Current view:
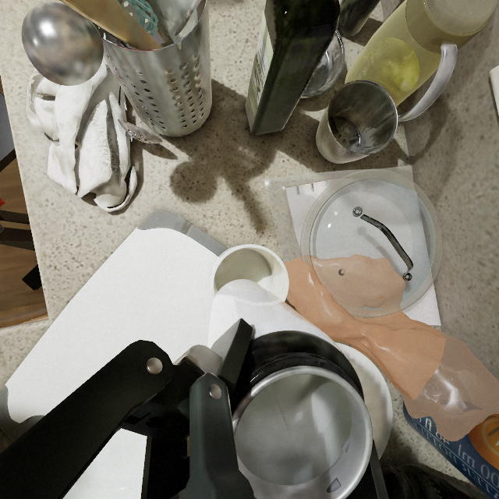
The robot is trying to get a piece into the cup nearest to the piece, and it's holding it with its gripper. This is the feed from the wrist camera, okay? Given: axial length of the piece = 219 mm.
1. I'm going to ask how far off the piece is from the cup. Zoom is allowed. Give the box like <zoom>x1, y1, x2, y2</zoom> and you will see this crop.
<zoom>70, 140, 360, 430</zoom>
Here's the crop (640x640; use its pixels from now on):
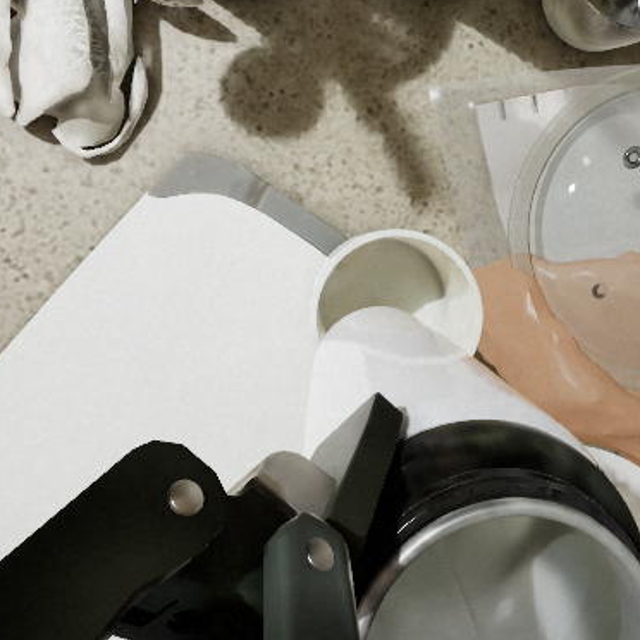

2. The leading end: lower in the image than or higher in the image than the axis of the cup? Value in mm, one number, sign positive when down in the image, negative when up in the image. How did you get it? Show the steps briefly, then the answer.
Leading end at (379,372), cup at (397,316)
Gap along the axis ≈ 3.6 mm
Pushed straight in, it lands at (378,371)
Its miss has a component of 53.8 px down in the image
Scale that way ≈ 1.89 px/mm
Offset = 53.8 / 1.89 = 28.5 mm
Answer: 28.5

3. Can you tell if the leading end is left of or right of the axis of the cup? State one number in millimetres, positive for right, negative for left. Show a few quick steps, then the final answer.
Leading end at (379,372), cup at (397,316)
Gap along the axis ≈ 3.6 mm
Pushed straight in, it lands at (378,371)
Its miss has a component of 19.1 px left
Scale that way ≈ 1.88 px/mm
Offset = 19.1 / 1.88 = 10.2 mm
Answer: -10.2

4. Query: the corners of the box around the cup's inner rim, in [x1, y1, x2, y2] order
[317, 237, 475, 396]

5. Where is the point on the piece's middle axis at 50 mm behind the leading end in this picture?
(390,397)

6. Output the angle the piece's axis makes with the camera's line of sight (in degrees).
14°

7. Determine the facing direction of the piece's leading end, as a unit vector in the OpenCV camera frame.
[-0.13, 0.00, 0.99]

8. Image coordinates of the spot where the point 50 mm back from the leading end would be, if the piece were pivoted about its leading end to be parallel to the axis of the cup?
(389,396)
